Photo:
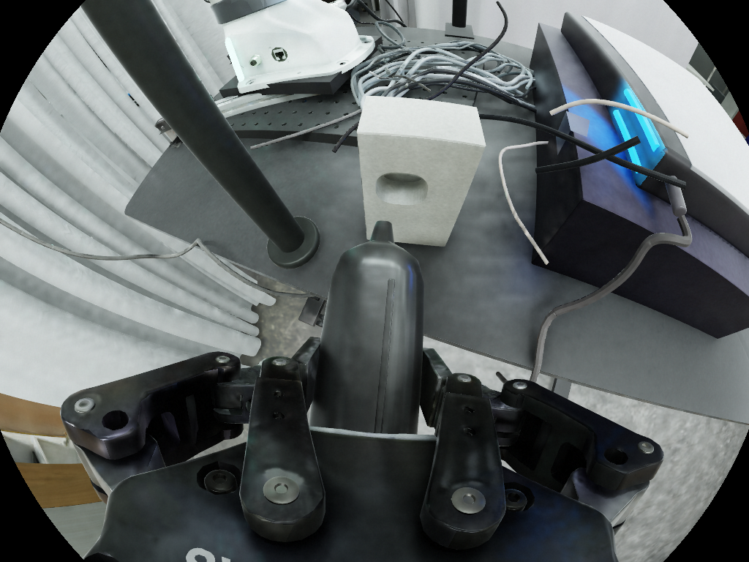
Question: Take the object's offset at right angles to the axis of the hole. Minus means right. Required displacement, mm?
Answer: -8.5 mm

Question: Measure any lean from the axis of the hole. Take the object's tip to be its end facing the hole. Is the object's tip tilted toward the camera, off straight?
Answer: No.

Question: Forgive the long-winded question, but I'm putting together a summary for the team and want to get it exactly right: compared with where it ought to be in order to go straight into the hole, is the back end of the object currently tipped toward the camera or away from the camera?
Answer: Toward

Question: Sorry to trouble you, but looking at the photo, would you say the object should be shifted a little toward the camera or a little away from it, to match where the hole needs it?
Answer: away

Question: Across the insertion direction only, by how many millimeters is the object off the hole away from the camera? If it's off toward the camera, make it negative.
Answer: -2.4 mm
